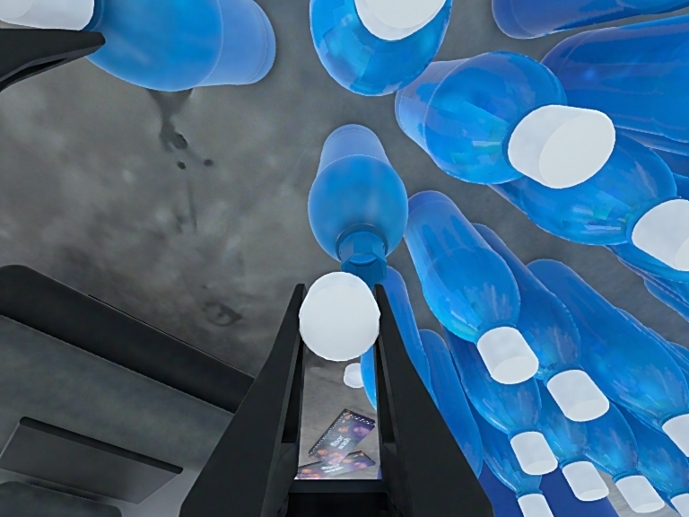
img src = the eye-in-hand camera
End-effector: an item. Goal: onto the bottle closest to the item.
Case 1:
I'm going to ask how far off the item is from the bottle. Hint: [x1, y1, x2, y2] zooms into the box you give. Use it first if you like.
[240, 220, 430, 410]
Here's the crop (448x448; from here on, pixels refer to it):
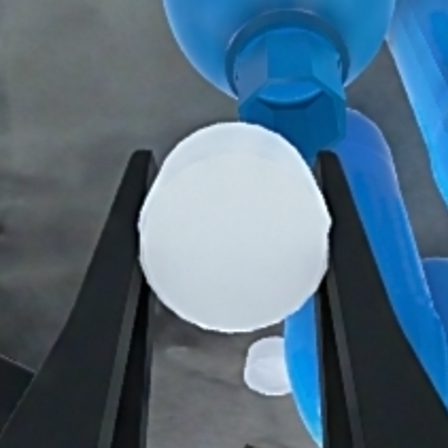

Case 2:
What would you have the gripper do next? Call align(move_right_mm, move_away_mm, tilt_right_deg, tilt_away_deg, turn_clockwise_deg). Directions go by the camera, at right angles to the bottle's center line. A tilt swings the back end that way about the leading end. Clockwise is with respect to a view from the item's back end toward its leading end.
align(12.6, 1.0, -2, 26, 0)
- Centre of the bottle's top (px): (292, 122)
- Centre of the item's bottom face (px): (234, 202)
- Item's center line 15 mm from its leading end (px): (234, 226)
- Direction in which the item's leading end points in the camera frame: [-0.02, -0.11, 0.99]
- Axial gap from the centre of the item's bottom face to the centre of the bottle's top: 27 mm
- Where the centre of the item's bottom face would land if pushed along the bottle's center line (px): (236, 120)
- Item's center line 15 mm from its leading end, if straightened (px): (233, 260)
